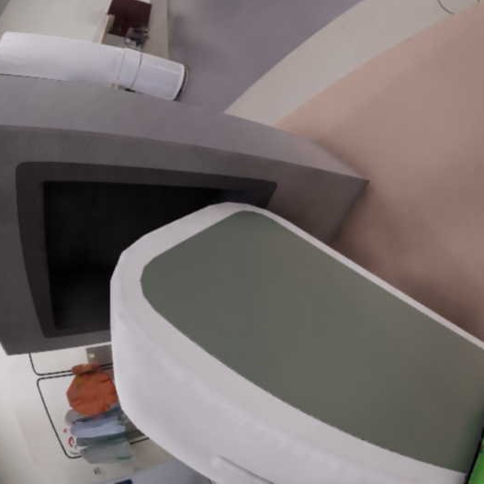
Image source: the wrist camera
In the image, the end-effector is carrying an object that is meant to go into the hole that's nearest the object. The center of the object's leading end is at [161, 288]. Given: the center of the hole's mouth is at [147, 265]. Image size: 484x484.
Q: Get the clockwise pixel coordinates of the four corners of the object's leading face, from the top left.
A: [119, 243], [221, 197], [183, 308], [117, 366]
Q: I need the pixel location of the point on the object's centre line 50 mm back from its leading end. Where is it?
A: [287, 377]
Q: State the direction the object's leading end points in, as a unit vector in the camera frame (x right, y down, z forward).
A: [-0.84, -0.53, 0.12]
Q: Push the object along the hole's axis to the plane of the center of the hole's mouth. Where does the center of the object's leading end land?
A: [152, 267]
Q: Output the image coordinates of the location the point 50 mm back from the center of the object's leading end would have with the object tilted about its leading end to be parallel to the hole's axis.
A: [238, 424]
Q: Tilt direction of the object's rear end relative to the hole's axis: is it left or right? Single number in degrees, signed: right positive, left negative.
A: +25
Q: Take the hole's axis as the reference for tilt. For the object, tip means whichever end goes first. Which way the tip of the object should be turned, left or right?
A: It should be turned to the right.
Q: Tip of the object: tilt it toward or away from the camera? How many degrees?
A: Away, 11°
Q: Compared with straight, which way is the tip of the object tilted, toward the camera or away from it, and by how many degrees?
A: Toward the camera, 11°
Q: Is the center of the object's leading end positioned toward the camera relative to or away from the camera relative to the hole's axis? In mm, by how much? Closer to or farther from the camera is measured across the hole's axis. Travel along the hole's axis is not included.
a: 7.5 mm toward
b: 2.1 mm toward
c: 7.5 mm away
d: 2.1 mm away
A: d
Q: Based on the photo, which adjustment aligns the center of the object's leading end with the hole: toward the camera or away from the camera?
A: Toward
